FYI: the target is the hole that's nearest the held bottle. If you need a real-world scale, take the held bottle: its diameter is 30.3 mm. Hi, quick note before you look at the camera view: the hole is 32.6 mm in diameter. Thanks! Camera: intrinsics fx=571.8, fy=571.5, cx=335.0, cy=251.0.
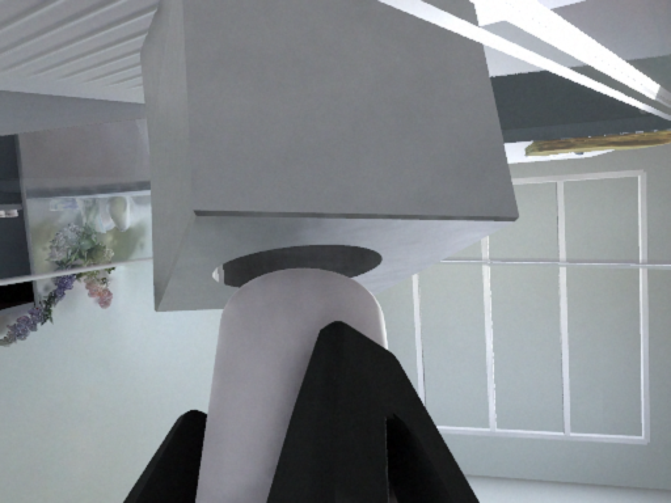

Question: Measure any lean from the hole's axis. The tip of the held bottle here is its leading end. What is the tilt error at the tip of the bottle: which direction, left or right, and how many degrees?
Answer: Right, 4°
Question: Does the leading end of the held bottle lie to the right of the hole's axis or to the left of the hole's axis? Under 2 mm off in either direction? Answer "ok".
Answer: ok
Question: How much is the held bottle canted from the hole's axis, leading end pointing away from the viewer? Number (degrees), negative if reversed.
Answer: +31
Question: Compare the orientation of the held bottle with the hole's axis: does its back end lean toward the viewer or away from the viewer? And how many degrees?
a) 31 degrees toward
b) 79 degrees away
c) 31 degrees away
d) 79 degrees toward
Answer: a
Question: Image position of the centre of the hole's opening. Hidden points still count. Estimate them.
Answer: (298, 269)
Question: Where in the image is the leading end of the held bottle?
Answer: (302, 320)
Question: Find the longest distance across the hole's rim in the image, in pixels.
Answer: 170
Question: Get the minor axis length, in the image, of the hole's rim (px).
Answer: 41
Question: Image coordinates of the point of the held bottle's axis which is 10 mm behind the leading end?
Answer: (302, 364)
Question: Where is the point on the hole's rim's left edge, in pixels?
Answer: (213, 278)
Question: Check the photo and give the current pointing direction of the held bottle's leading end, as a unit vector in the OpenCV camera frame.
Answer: [-0.04, -0.68, 0.73]
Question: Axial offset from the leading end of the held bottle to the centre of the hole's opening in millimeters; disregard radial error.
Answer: 10.0 mm
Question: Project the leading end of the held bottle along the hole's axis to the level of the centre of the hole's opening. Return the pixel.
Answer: (297, 269)
